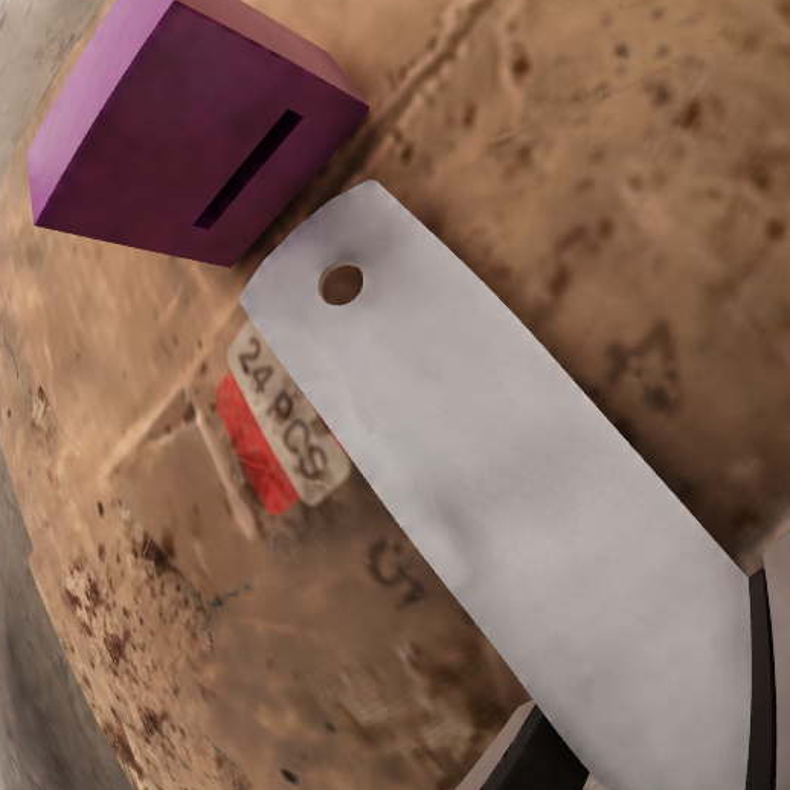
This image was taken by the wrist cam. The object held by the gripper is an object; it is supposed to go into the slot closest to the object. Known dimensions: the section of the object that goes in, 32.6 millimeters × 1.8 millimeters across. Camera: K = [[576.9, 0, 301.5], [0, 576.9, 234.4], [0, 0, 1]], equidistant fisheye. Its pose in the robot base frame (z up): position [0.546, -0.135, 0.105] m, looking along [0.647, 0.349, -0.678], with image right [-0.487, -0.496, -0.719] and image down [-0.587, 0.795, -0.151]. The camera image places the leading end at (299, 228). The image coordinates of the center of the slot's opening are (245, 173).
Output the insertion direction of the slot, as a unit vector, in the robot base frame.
[0.98, -0.19, 0.00]
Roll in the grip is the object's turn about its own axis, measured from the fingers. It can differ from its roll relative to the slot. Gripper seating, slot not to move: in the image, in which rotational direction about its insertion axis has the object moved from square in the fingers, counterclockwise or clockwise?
Clockwise
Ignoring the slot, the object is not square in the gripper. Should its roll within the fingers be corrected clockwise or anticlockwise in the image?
Anticlockwise
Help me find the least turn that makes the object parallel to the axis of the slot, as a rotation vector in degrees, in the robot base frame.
[0, 2, -10]
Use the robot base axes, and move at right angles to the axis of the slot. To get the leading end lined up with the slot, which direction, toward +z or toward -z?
-z
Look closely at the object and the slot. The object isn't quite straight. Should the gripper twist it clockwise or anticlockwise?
anticlockwise
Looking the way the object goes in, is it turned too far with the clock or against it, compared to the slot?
With it
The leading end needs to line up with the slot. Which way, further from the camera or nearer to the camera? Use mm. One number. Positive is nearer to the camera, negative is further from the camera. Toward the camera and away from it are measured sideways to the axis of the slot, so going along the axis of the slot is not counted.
-7.4
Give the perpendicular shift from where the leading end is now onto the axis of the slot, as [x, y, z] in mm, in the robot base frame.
[1.5, 8.0, -3.3]
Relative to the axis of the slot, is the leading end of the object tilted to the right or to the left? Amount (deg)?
left, 9°
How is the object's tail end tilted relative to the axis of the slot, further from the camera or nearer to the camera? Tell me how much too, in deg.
nearer, 4°
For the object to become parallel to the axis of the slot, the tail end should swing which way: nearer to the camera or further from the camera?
further
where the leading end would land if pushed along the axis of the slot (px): (253, 142)
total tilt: 10°
